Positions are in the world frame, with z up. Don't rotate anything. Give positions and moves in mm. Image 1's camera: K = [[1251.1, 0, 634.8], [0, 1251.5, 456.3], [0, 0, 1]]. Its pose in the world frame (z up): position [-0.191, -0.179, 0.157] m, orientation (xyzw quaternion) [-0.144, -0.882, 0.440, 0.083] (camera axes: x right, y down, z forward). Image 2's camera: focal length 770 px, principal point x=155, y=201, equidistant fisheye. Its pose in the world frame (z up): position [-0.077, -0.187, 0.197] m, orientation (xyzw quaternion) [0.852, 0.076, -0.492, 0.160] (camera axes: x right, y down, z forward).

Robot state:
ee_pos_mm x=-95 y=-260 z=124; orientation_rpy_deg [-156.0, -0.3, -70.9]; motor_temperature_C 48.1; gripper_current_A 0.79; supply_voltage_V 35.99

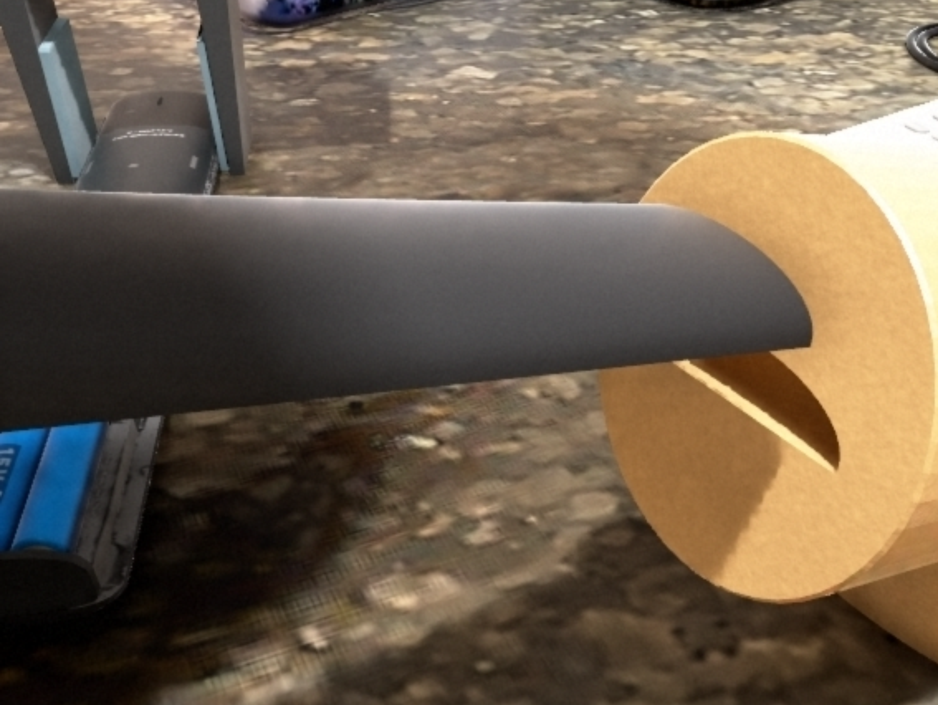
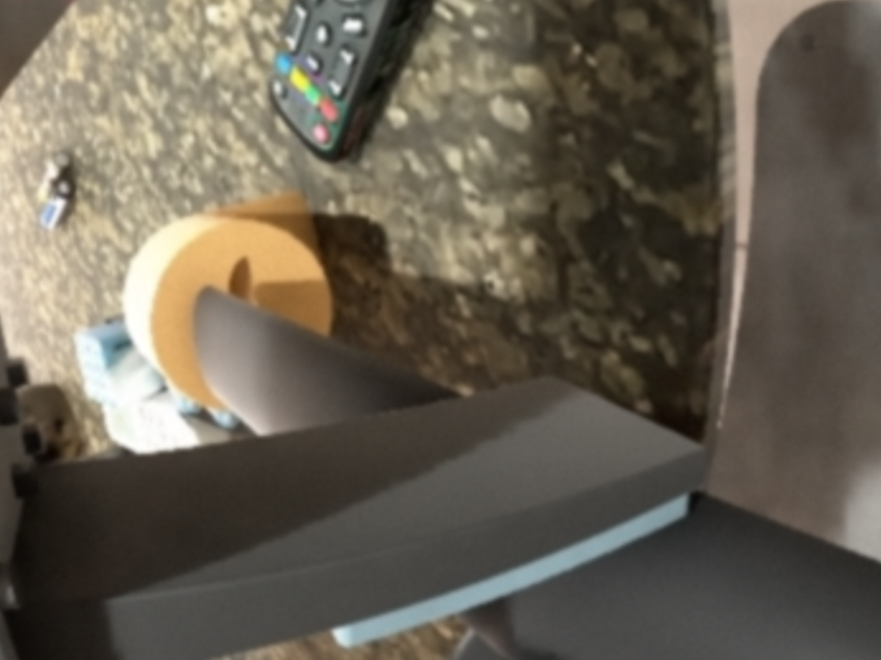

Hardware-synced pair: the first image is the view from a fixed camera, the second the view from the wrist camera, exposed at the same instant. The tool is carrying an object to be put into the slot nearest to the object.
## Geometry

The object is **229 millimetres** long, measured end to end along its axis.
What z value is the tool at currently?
124
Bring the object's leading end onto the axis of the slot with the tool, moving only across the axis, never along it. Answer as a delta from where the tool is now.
x=3 y=5 z=-15
